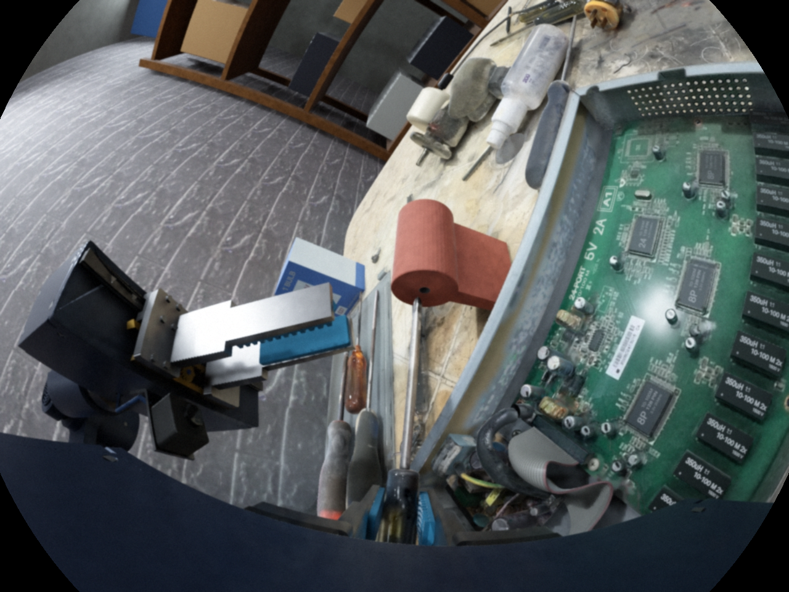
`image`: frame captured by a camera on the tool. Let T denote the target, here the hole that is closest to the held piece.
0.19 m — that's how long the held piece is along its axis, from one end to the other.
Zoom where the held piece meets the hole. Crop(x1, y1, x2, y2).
crop(380, 250, 480, 350)
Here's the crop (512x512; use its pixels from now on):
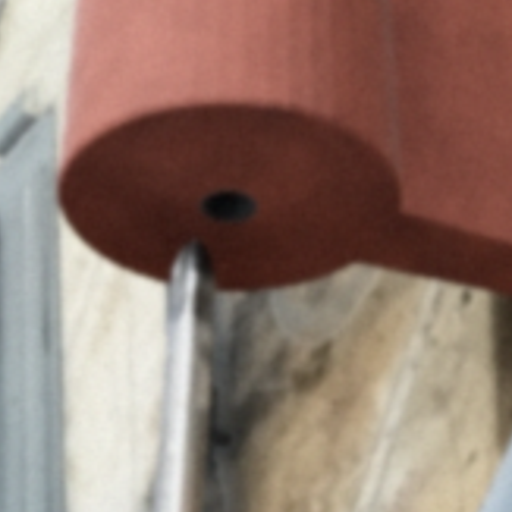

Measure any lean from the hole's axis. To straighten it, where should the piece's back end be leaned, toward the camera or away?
It should be leaned toward the camera.

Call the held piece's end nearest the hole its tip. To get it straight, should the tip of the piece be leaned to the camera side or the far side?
Lean it 3.6° to the far side.

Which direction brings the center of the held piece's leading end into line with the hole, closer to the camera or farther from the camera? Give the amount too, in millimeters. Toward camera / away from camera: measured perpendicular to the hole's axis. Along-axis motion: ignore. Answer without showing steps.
Closer, 3.1 mm

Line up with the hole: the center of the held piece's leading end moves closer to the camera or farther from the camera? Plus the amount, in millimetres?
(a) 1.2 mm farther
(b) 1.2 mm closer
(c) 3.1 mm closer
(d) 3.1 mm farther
c

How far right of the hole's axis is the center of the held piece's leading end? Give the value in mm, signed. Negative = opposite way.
-3.7
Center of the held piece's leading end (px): [196, 241]
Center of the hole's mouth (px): [229, 206]
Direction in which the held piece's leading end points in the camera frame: [0.09, -0.88, 0.47]
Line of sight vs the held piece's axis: 61.6°
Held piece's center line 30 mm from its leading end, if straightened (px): [186, 477]
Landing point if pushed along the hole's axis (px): [196, 219]
